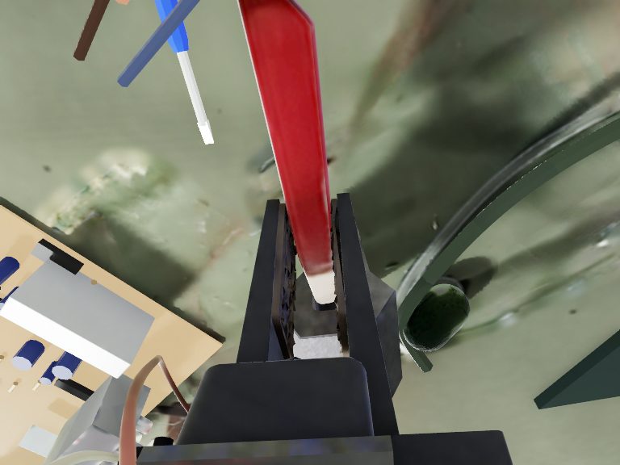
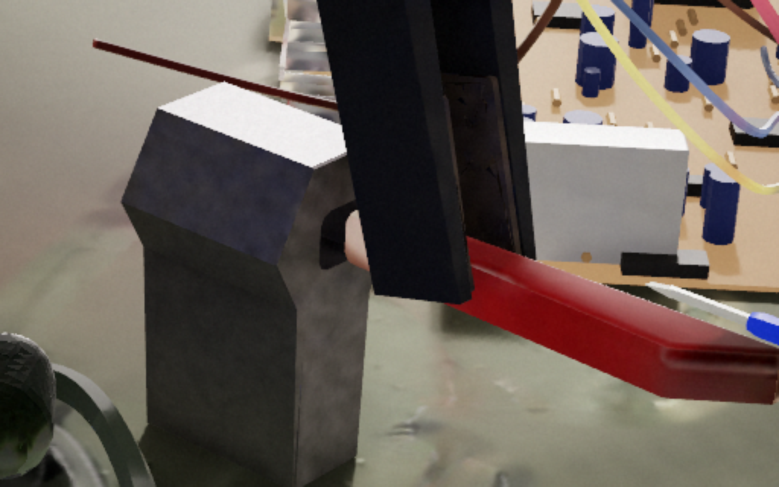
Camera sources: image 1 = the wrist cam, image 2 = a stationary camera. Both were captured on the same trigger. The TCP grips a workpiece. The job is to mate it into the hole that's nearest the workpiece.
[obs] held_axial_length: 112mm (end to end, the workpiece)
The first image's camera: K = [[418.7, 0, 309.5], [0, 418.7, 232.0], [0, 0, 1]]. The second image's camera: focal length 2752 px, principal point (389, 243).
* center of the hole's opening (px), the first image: (333, 296)
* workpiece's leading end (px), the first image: (326, 295)
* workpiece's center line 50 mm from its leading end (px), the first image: (303, 173)
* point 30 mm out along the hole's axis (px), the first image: (321, 228)
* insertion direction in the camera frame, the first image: [0.16, 0.86, 0.49]
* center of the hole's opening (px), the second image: (341, 234)
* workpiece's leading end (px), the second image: (352, 231)
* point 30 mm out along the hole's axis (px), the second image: (444, 275)
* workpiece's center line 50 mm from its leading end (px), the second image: (528, 298)
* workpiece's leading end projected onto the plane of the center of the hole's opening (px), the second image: (347, 229)
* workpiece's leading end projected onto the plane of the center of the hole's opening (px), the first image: (327, 298)
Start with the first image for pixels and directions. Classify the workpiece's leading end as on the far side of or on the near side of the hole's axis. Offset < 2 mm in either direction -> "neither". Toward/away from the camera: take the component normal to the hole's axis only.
neither
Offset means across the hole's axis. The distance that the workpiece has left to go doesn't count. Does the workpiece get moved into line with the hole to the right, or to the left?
right
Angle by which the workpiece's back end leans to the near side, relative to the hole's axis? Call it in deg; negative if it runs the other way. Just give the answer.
0.7
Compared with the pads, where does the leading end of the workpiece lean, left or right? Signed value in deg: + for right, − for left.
3.3
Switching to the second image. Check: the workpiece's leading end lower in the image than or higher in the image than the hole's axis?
higher
